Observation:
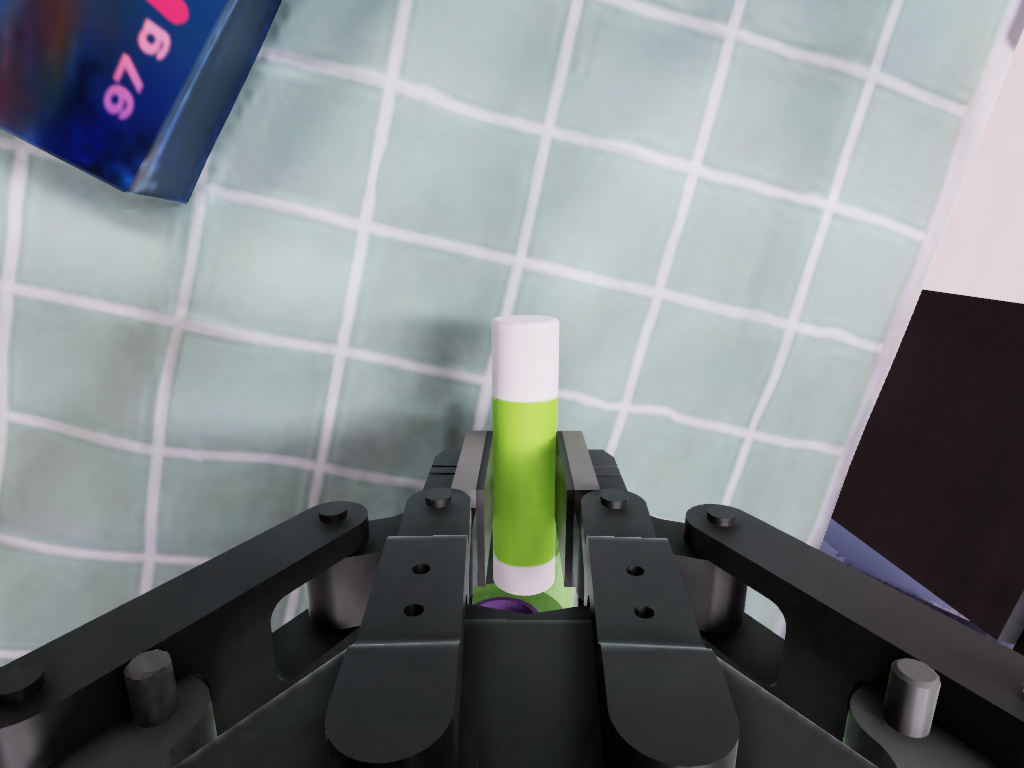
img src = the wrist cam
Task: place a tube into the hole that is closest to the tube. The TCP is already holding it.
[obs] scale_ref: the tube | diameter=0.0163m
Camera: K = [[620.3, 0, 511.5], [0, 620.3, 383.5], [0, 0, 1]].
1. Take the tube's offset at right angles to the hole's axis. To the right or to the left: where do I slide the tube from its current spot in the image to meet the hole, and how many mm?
To the left, 6 mm
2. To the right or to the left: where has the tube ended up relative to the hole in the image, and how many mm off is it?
To the right, 6 mm
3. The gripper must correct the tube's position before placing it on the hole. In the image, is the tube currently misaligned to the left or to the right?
To the right
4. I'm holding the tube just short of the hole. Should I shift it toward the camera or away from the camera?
I should shift it toward the camera.
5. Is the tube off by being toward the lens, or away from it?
Away from the lens, 7 mm.
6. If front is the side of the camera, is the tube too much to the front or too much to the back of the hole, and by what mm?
Too much to the back, 7 mm.
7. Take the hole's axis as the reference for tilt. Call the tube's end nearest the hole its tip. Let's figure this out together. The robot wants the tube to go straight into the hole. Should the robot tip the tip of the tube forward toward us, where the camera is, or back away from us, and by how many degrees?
Back away from us, 2 degrees.
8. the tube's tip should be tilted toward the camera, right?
no
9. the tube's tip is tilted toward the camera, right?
yes
